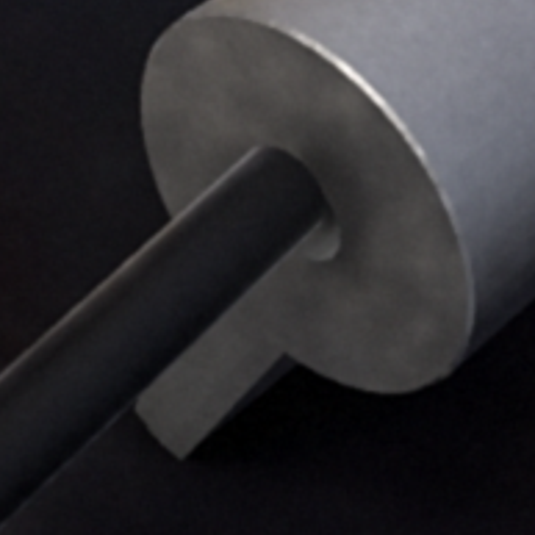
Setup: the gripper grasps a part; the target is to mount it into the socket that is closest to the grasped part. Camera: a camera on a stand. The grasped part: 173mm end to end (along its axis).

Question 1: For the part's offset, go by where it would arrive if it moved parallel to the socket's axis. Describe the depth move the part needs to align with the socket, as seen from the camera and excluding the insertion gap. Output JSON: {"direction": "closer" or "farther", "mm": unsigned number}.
{"direction": "farther", "mm": 10}
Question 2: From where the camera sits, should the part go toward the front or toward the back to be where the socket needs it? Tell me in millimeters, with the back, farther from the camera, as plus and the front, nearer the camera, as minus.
+10 mm
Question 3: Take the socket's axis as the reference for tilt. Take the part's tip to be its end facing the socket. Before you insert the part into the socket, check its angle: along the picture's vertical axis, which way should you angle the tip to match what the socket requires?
Down
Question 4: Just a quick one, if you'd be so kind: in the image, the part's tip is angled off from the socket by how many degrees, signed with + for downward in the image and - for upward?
-4°
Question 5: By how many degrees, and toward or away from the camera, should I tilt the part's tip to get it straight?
2 degrees, toward the camera.
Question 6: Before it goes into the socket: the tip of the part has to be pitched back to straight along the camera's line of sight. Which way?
Toward the lens
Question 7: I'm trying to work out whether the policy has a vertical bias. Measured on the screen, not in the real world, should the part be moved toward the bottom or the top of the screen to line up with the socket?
Bottom
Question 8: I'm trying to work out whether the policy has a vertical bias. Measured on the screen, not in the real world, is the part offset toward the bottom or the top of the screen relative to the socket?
Top
